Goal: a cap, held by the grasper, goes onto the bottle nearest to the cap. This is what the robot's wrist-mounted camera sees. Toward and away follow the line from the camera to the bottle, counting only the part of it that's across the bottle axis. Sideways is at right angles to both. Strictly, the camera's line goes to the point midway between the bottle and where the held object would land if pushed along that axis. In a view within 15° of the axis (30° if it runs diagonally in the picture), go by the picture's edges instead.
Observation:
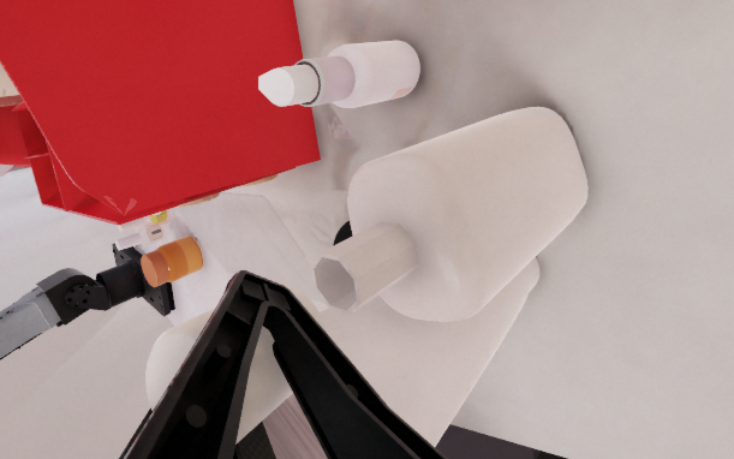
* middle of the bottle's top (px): [334, 283]
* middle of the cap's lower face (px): [282, 331]
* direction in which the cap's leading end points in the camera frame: [0.52, -0.02, 0.85]
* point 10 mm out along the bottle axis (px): [312, 297]
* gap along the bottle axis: 2.7 cm
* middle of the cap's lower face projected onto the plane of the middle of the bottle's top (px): [346, 290]
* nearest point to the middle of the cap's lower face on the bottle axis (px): [270, 322]
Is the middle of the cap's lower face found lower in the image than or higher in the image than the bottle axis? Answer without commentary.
lower
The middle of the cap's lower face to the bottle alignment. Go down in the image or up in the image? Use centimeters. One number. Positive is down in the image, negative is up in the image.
-0.4
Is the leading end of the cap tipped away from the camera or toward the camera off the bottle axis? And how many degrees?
away, 23°
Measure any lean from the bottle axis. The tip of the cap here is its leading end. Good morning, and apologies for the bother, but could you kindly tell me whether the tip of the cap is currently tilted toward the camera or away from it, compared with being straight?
Away
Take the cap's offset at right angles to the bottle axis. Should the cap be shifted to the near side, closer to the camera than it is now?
No
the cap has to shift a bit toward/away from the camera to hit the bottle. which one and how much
away, 3 mm
